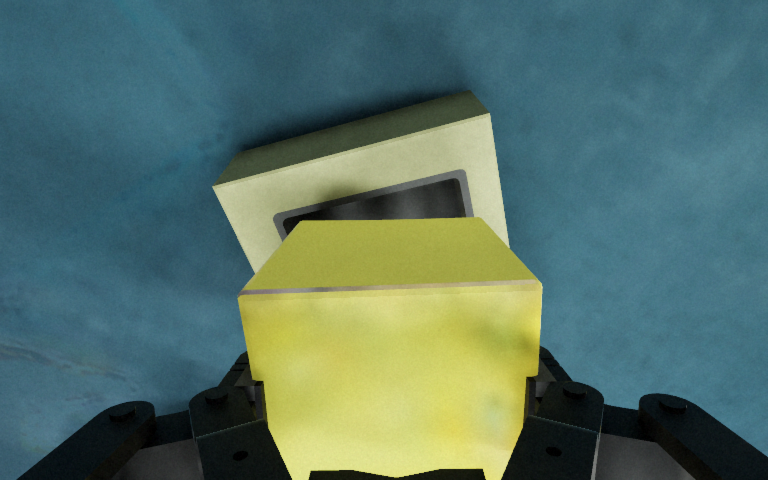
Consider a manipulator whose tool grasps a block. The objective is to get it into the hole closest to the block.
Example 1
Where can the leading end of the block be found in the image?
[392, 302]
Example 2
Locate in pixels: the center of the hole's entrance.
[390, 270]
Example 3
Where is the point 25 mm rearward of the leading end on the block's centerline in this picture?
[392, 330]
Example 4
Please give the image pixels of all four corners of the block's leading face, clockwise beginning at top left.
[297, 221], [481, 215], [478, 376], [311, 380]
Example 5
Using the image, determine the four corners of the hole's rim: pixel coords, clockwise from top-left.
[280, 219], [458, 175], [485, 315], [335, 347]
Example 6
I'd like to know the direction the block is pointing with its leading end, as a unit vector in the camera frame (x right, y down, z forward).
[0.01, -0.27, 0.96]
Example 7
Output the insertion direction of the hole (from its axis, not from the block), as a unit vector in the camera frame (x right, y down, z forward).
[-0.02, -0.50, 0.86]
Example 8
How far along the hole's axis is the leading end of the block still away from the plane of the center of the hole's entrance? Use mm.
17.9 mm
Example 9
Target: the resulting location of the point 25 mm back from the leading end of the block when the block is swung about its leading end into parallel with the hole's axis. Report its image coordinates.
[394, 345]
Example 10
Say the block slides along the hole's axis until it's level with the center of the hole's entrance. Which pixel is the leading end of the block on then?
[390, 276]
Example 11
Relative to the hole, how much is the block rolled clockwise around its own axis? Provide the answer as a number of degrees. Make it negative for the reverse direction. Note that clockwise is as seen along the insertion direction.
13
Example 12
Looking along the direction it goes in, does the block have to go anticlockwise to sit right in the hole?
Yes
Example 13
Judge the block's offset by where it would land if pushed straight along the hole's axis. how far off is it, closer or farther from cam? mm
farther, 3.1 mm
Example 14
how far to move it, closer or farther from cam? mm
closer, 3.1 mm
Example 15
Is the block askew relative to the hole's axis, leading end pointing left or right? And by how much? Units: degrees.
1° right
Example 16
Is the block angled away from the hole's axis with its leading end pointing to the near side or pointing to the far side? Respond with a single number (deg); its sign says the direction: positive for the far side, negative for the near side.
15
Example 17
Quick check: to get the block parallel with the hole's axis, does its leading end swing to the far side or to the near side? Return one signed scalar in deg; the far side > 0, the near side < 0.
-15
